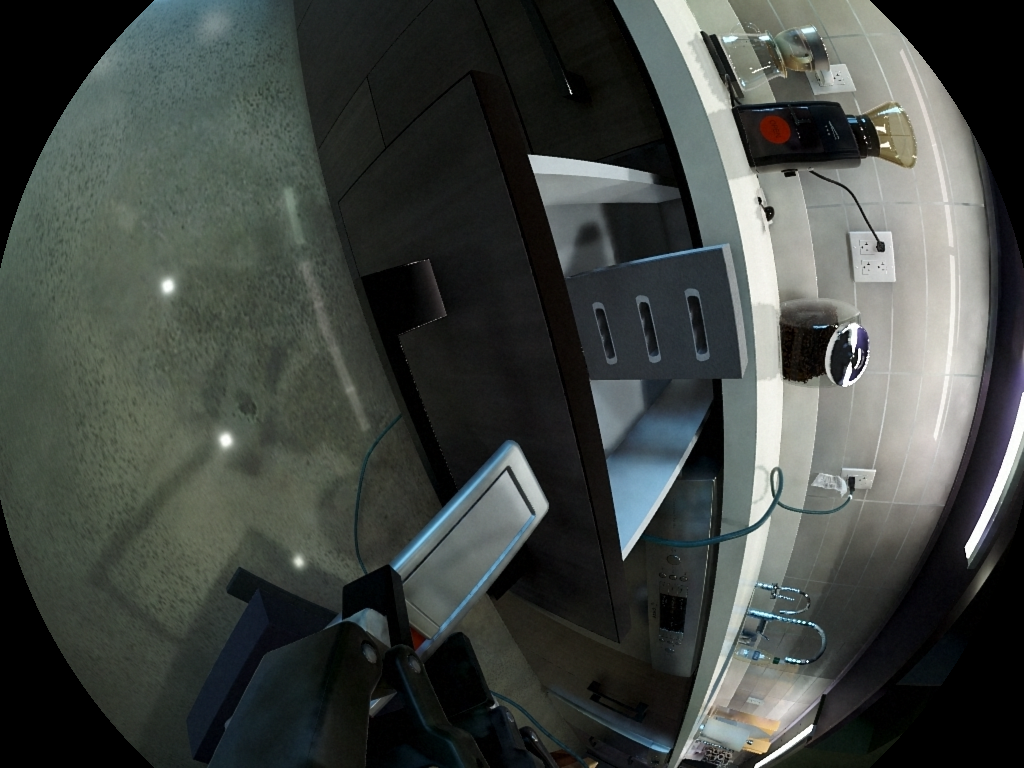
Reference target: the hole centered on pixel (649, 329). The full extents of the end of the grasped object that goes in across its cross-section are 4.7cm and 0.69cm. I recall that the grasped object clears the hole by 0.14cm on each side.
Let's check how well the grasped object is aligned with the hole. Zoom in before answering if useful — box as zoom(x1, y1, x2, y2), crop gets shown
zoom(410, 240, 830, 660)
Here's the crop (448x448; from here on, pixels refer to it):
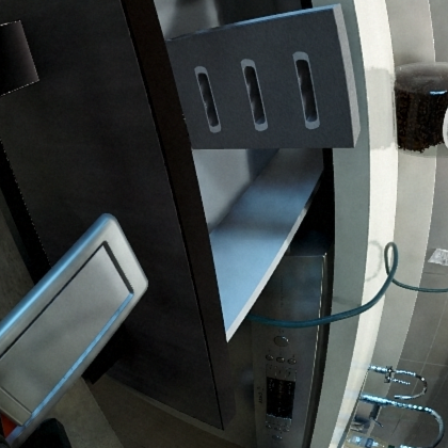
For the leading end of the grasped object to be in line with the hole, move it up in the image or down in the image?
up
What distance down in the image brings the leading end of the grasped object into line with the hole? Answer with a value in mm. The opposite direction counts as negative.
-5
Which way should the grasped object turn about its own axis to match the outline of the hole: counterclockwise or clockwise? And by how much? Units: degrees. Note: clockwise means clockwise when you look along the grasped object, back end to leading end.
0 deg
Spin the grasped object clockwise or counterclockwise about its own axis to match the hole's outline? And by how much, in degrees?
0 deg
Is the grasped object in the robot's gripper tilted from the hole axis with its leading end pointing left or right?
left
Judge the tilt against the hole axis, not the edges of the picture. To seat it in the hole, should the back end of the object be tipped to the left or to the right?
left
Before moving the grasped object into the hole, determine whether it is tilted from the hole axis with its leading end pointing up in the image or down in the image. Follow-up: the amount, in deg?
up, 7 deg
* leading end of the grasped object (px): (130, 248)
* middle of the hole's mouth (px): (255, 95)
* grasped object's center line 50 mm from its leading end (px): (59, 333)
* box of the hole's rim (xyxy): [244, 66, 265, 124]
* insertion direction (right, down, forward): [0.65, -0.42, 0.63]
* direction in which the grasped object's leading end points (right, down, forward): [0.58, -0.55, 0.61]
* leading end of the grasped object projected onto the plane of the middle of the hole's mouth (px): (274, 108)
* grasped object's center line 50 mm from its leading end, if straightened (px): (48, 318)
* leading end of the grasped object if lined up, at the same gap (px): (98, 221)
